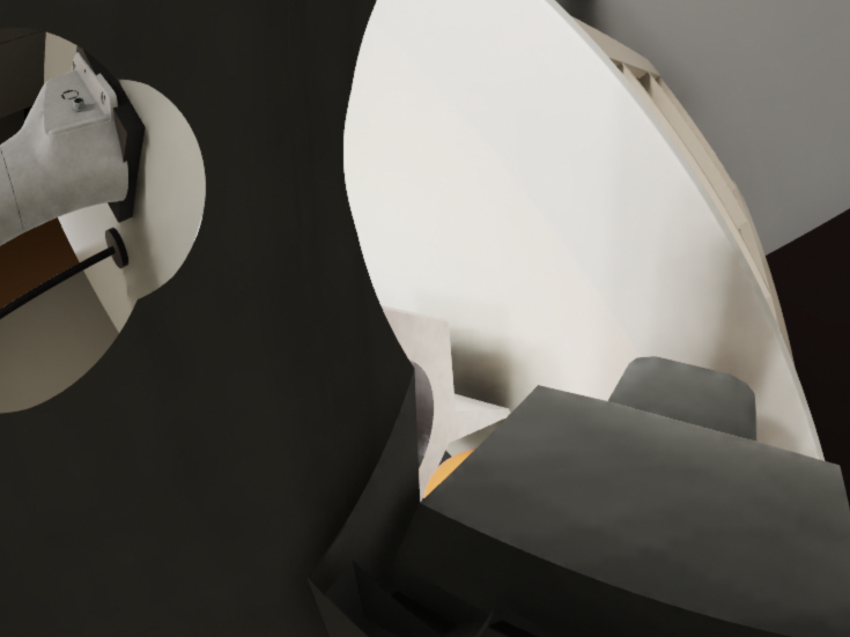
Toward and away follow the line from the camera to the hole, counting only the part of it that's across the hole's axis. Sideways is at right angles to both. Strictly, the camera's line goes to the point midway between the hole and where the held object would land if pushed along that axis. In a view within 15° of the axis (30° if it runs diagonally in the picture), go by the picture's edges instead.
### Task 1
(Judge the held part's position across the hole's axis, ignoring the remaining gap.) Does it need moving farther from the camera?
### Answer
No.
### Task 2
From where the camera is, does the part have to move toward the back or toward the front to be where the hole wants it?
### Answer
front
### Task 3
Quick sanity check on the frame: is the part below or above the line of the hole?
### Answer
Below
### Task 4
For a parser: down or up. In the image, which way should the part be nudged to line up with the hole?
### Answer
up
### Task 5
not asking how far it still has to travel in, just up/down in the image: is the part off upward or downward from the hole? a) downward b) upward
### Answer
a
